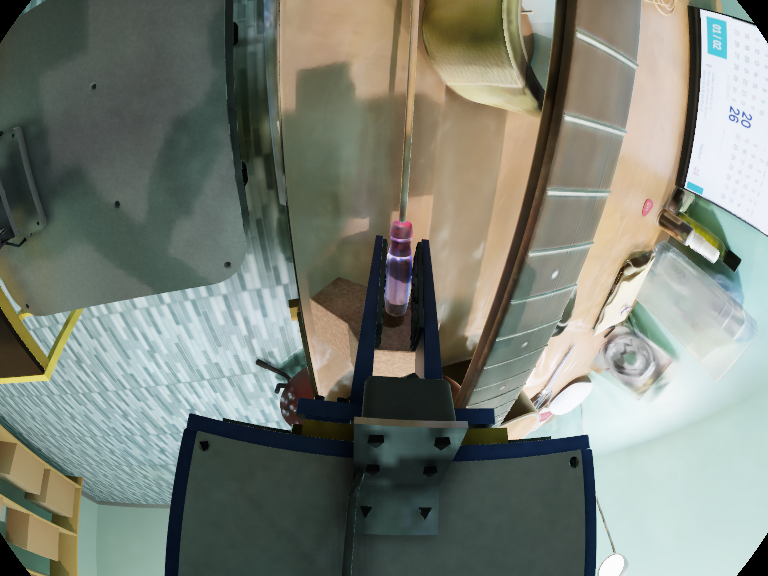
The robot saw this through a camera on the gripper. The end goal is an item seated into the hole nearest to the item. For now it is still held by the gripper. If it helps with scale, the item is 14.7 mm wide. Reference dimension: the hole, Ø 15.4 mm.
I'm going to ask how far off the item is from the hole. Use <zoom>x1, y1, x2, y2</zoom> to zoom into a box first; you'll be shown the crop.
<zoom>330, 220, 460, 350</zoom>
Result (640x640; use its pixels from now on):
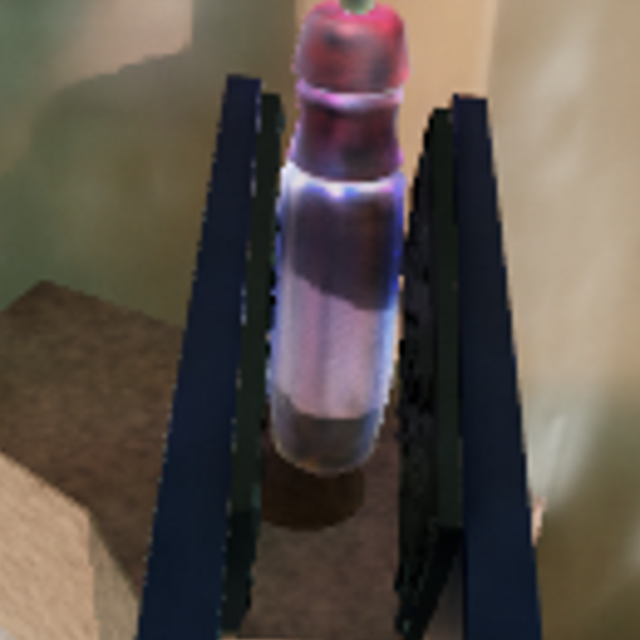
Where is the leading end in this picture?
[323, 451]
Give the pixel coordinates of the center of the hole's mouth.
[303, 485]
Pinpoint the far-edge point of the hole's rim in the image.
[306, 442]
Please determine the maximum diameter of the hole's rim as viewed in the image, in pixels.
127 px
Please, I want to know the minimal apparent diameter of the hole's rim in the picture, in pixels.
87 px
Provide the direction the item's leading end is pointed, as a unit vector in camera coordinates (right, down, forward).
[-0.04, 0.86, 0.51]
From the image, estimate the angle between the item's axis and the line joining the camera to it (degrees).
55°
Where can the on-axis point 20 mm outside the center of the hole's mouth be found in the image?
[309, 357]
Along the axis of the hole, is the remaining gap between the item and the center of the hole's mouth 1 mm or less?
yes
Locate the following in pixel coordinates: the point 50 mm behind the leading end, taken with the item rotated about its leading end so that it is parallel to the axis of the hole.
[343, 96]
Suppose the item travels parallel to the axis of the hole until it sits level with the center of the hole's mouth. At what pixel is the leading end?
[323, 455]
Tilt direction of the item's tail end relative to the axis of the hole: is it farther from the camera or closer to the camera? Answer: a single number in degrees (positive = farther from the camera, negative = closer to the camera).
8
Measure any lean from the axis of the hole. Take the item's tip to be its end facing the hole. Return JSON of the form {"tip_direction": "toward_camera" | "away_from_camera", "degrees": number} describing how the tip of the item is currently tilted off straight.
{"tip_direction": "toward_camera", "degrees": 8}
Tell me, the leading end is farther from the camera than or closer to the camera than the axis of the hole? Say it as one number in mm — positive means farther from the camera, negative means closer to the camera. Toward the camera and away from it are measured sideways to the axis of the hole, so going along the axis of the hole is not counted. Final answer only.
5.6
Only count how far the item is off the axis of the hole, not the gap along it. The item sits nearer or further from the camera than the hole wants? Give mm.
Further, 5.6 mm.
